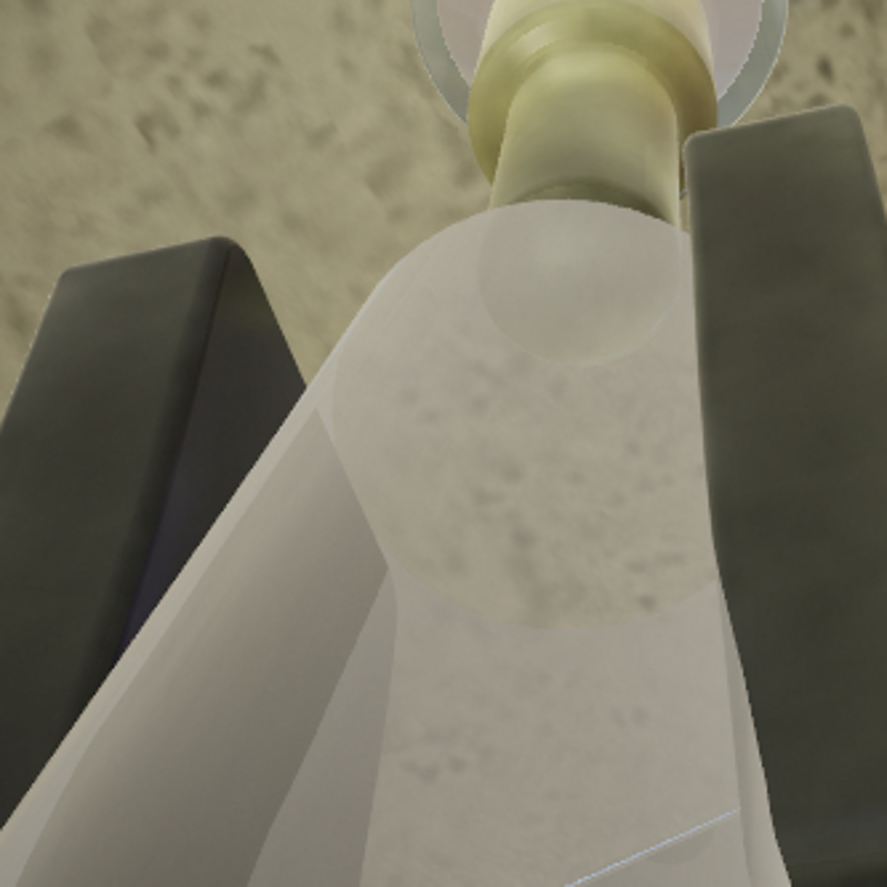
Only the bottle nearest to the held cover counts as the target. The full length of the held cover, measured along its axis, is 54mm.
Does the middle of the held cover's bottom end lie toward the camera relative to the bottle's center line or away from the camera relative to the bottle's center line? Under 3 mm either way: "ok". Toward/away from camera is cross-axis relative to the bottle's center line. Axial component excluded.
toward
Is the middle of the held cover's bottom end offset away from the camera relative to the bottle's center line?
no
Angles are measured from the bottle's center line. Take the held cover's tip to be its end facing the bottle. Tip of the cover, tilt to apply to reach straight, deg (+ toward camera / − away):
8°
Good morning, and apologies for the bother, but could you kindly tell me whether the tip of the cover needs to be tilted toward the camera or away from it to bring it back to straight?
Toward
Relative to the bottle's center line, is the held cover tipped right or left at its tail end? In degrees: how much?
left, 4°
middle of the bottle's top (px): (578, 281)
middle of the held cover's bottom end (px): (564, 423)
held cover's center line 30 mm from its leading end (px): (467, 784)
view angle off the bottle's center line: 25°
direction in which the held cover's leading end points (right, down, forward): [-0.01, -0.33, 0.95]
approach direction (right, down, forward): [-0.07, -0.46, 0.89]
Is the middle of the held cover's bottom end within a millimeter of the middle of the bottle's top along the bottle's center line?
no
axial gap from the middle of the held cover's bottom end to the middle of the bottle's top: 23.6 mm
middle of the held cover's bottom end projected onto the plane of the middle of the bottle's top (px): (577, 221)
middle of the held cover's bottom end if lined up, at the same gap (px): (567, 494)
